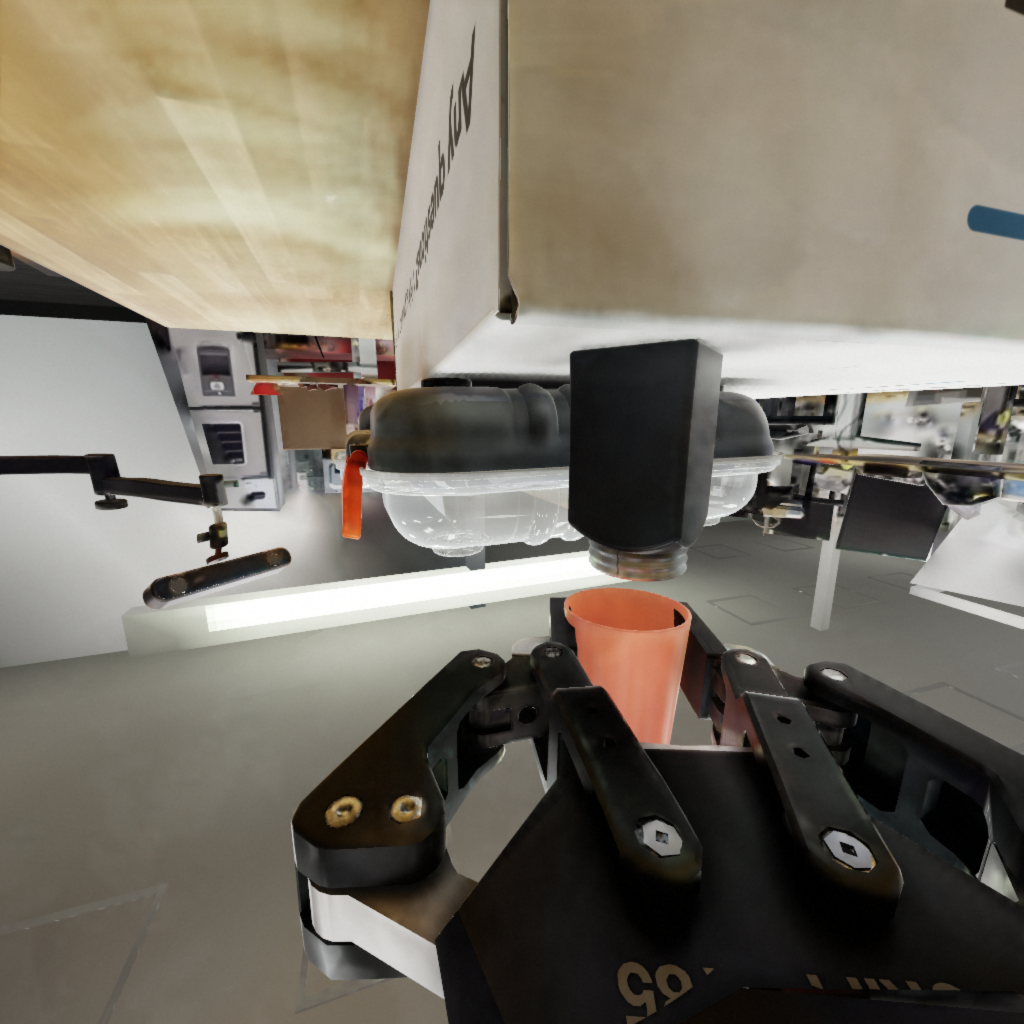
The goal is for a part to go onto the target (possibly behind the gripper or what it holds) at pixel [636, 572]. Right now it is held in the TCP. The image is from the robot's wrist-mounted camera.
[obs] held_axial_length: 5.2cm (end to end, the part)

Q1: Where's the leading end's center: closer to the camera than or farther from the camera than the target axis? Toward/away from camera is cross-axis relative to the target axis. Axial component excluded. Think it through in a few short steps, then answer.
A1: Leading end at (625, 605), target at (636, 572)
Gap along the axis ≈ 10.7 mm
Pushed straight on, it lands at (627, 574)
Its miss has a component of 2.5 px closer to the camera
Scale that way ≈ 1.0 px/mm
Offset = 2.5 / 1.0 = 2.5 mm
Final answer: closer
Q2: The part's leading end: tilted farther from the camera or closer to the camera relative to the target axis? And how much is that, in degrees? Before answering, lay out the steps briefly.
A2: Leading end at (625, 605)
30 mm back along its center line: (622, 691)
If it were straight, that would be at (621, 687)
The difference has a component of 3.7 px closer to the camera
At about 1.69 px/mm, that's 3.7 / 1.69 = 2.2 mm
Its tail end leans asin(2.2 / 30) = 4° that way, so its leading end points farther from the camera
Final answer: farther, 4°
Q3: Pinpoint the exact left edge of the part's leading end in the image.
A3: (564, 599)
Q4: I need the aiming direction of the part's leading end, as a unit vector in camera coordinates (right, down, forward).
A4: [0.00, -0.99, -0.13]
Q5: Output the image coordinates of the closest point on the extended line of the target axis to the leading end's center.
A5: (634, 603)
